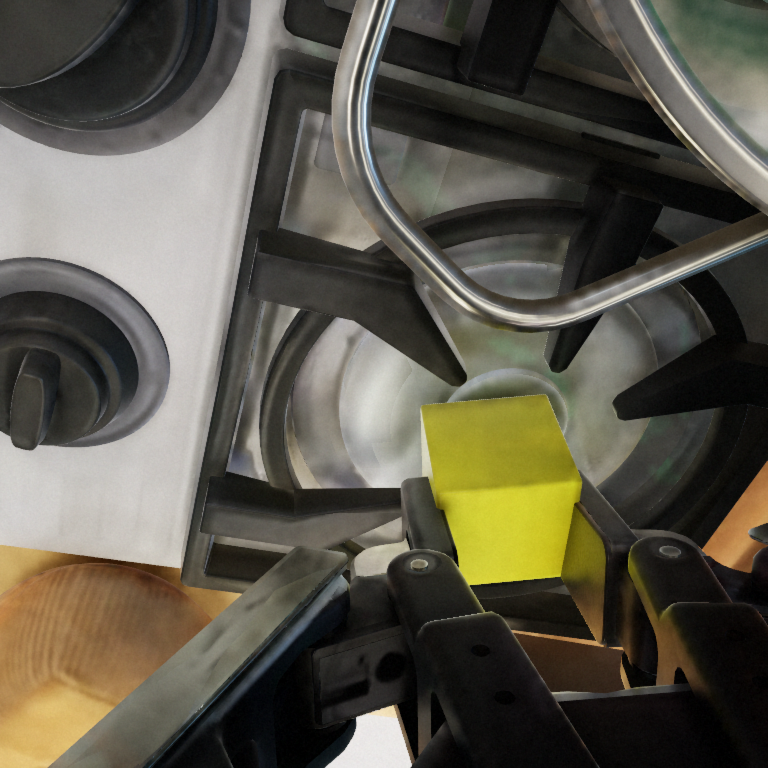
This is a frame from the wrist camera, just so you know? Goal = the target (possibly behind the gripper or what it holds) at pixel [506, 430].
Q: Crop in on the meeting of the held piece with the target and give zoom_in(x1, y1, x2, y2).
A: zoom_in(310, 320, 610, 620)
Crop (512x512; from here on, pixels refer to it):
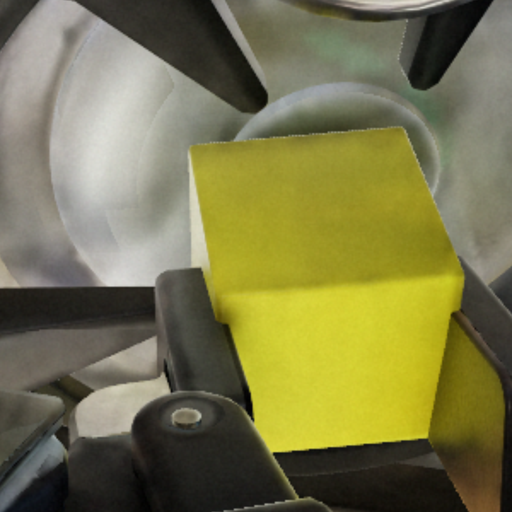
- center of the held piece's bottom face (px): (293, 215)
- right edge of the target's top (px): (438, 158)
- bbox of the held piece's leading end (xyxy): [187, 123, 404, 298]
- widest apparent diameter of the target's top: 212 px
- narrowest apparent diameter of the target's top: 160 px
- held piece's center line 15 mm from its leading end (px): (314, 290)
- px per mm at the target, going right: 7.2
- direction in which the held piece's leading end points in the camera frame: [-0.07, -0.59, 0.80]
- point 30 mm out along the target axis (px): (385, 343)
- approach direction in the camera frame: [-0.07, -0.57, 0.82]
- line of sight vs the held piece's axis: 43°
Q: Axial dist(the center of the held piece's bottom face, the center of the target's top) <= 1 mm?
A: yes
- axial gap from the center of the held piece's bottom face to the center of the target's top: 0.9 mm
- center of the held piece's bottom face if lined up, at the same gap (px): (336, 193)
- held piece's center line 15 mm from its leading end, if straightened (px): (314, 288)
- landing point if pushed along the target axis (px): (292, 211)
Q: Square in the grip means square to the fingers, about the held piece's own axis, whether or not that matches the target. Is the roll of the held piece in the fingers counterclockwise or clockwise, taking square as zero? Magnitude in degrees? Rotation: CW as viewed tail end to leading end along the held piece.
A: 3° counterclockwise
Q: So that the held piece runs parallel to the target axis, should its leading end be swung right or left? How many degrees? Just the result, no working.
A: 0°
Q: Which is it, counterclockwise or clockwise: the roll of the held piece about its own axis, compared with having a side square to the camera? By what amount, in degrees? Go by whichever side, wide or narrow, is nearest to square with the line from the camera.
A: 13° clockwise
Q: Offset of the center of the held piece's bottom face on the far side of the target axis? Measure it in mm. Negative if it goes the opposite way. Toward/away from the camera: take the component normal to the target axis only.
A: 1.7
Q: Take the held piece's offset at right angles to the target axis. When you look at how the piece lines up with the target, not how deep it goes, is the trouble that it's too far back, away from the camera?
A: Yes
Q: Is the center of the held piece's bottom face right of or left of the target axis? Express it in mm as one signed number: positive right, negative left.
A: -6.6
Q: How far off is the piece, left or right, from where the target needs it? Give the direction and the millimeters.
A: 6.6 mm left
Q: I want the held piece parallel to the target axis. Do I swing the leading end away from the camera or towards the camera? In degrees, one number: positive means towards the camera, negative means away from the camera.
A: -2
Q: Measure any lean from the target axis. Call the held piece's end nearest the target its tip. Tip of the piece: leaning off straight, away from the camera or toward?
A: Toward
